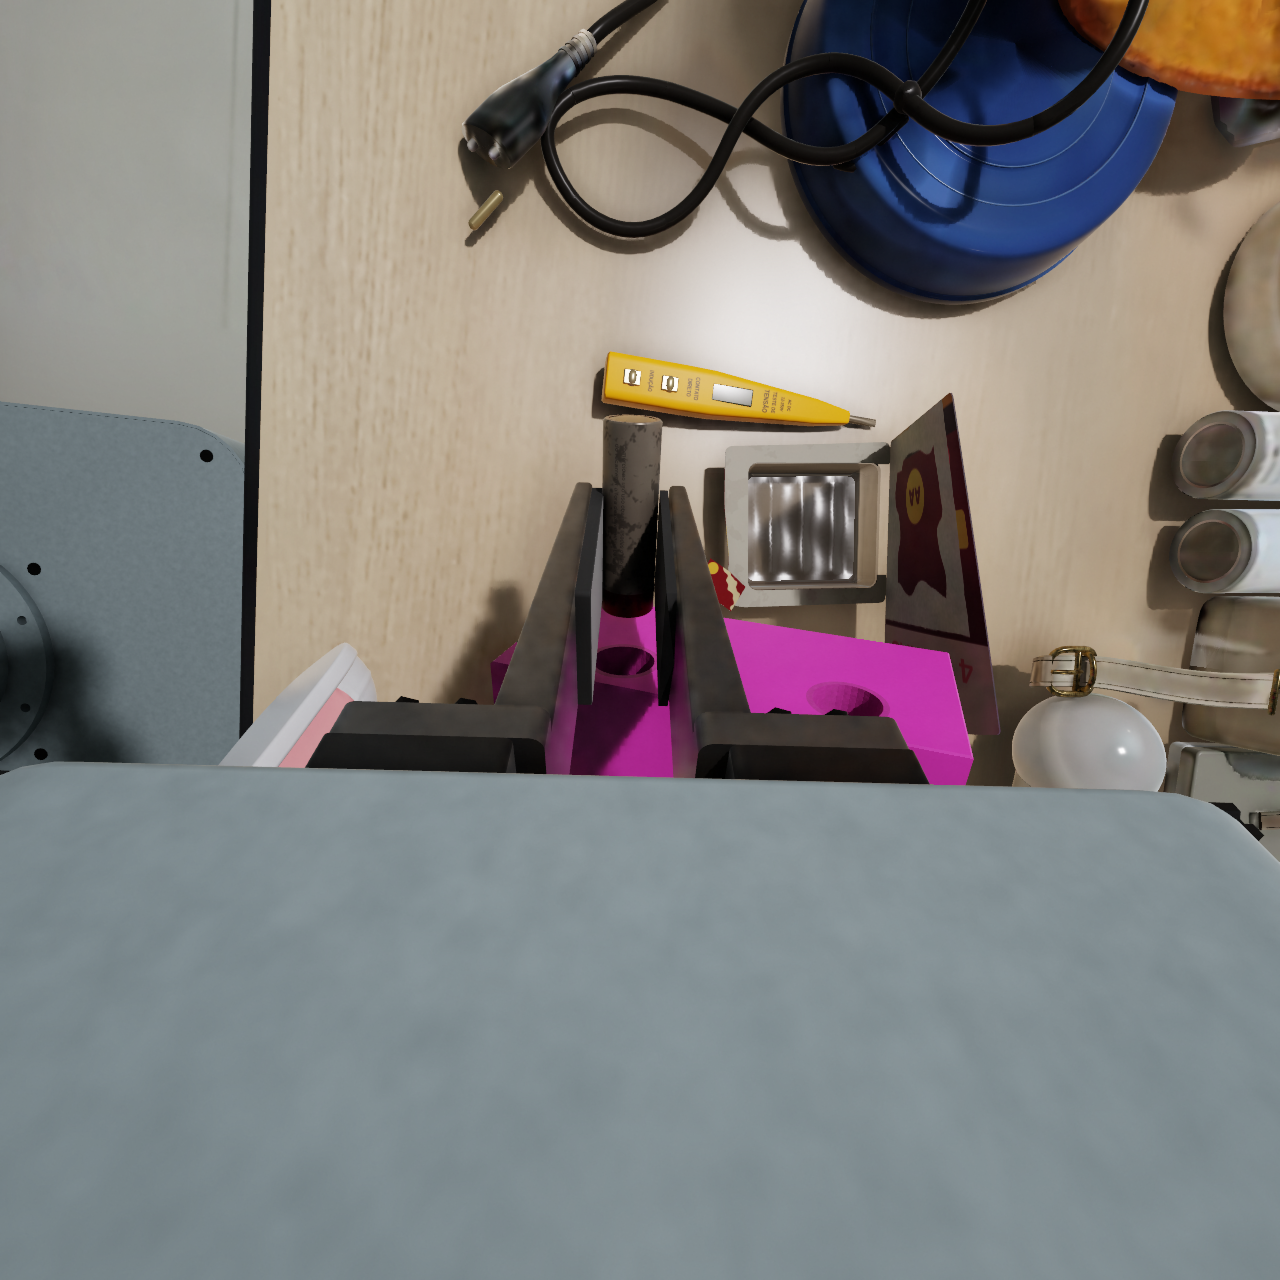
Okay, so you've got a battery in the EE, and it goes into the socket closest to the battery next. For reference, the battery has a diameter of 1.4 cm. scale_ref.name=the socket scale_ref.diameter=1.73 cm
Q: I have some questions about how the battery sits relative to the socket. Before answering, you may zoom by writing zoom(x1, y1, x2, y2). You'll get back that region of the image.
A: zoom(390, 410, 710, 730)
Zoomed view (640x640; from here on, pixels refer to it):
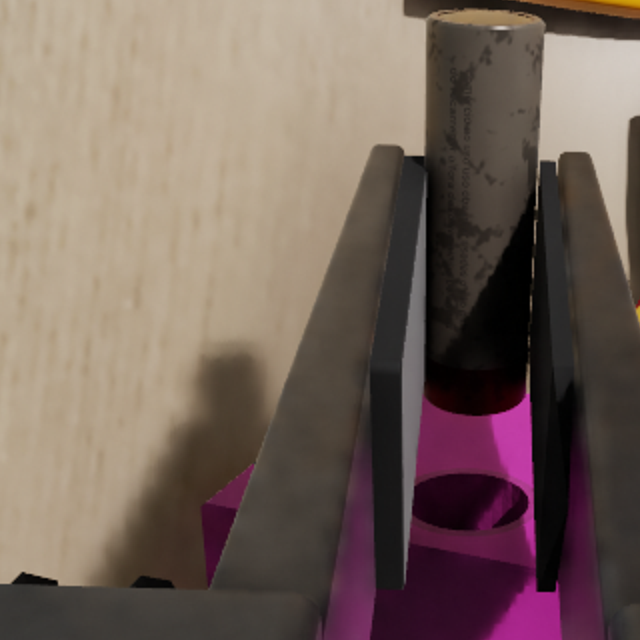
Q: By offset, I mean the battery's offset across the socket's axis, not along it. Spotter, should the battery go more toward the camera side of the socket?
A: Yes
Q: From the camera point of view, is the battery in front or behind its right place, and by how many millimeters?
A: Behind, 2.0 mm
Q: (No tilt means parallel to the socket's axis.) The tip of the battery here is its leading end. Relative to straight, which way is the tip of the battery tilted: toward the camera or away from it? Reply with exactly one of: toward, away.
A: away
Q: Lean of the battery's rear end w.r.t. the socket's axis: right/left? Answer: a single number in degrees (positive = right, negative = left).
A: 1
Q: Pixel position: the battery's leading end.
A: [473, 403]
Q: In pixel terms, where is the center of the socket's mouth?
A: [467, 500]
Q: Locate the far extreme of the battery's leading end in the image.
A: [474, 383]
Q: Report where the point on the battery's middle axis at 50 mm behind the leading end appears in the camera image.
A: [485, 18]
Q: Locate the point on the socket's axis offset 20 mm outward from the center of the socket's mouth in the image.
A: [469, 367]
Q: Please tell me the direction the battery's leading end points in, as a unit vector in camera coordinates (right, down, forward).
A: [-0.04, 0.89, 0.46]
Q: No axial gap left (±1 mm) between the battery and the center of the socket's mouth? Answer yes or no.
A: no
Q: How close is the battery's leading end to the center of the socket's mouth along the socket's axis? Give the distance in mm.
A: 14.0 mm
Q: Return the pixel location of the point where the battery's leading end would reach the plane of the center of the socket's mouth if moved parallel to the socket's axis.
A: [472, 494]
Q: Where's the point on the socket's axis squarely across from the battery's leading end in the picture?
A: [468, 409]
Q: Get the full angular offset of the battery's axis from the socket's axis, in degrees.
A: 2°
